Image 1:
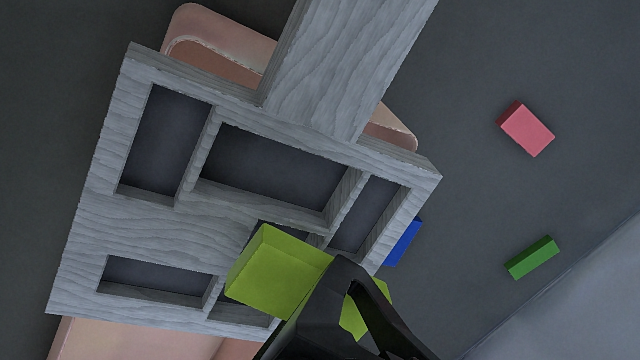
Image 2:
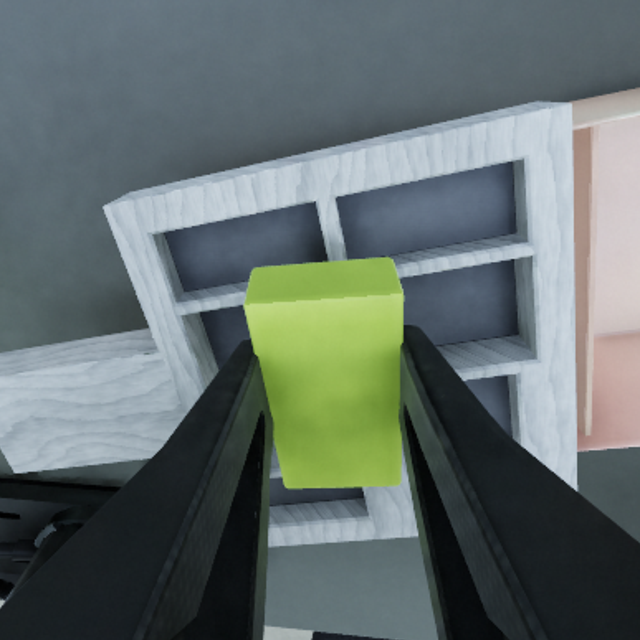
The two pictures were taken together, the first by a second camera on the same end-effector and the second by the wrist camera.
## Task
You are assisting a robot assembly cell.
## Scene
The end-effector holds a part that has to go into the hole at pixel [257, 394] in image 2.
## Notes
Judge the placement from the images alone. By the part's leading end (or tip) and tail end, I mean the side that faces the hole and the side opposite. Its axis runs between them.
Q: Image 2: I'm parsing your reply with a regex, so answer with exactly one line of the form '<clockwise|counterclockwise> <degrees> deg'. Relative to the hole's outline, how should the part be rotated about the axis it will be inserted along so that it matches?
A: counterclockwise 7 deg

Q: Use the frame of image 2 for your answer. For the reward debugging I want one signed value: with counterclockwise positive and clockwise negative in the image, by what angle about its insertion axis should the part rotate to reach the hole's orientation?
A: 7°

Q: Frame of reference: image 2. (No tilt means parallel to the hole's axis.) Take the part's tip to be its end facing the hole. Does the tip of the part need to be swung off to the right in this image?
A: Yes.

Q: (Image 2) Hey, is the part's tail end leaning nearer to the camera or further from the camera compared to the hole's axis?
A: further

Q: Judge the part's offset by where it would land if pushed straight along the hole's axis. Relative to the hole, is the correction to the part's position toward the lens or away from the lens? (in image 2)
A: Away from the lens

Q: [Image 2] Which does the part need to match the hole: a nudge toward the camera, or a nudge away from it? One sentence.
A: It needs a nudge away from the camera.

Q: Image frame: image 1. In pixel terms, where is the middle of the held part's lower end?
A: (308, 277)

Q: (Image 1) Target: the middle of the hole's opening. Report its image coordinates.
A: (281, 182)

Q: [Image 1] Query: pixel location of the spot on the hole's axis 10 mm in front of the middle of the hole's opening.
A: (285, 196)

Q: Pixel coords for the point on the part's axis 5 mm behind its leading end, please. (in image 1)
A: (309, 286)

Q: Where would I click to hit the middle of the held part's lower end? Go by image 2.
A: (331, 364)

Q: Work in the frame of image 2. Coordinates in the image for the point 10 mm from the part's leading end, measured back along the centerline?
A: (333, 398)

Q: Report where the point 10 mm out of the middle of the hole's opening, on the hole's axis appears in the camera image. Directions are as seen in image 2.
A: (252, 418)

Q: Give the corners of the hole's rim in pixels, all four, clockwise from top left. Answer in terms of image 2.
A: (177, 315), (286, 297), (329, 465), (234, 474)

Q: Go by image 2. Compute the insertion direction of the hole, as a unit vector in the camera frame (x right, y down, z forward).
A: [0.09, -0.35, 0.93]

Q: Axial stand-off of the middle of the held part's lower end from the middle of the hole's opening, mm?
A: 20 mm

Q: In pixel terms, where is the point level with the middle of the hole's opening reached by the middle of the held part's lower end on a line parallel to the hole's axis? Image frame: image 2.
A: (331, 321)

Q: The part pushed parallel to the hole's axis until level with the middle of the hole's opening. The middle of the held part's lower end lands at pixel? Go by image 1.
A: (298, 245)
